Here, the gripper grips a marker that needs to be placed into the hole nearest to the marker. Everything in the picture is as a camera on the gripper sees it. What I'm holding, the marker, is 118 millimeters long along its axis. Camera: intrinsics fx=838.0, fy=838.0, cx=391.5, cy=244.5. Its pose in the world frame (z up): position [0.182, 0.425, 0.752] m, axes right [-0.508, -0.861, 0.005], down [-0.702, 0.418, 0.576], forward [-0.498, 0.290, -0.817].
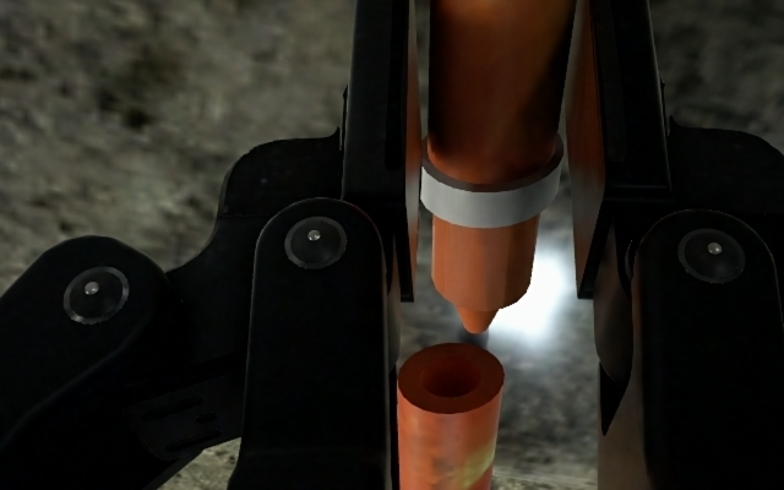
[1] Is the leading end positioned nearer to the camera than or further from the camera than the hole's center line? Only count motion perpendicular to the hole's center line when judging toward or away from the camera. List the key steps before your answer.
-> Leading end at (476, 324), hole at (451, 377)
Gap along the axis ≈ 15.2 mm
Pushed straight in, it lands at (471, 390)
Its miss has a component of 11.9 px nearer to the camera
Scale that way ≈ 3.97 px/mm
Offset = 11.9 / 3.97 = 3.0 mm
Final answer: nearer
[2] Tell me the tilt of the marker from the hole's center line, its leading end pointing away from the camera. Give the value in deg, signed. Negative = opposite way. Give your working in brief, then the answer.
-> If it were straight, the marker would be seen about 50° from end-on
It's seen about 42° from end-on
Its back end leans 50 - 42 = 8° nearer to the camera, so its leading end points further from the camera
Final answer: 8
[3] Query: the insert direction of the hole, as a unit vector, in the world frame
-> [-0.86, 0.51, 0.00]
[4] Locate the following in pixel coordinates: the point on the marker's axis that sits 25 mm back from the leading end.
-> (486, 210)
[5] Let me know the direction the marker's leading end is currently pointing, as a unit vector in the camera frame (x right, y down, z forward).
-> [0.02, 0.73, 0.68]
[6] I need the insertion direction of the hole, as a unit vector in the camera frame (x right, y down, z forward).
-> [0.00, 0.82, 0.57]
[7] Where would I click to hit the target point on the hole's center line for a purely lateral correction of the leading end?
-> (455, 311)
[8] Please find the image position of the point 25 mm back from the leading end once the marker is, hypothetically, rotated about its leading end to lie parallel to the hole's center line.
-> (487, 196)
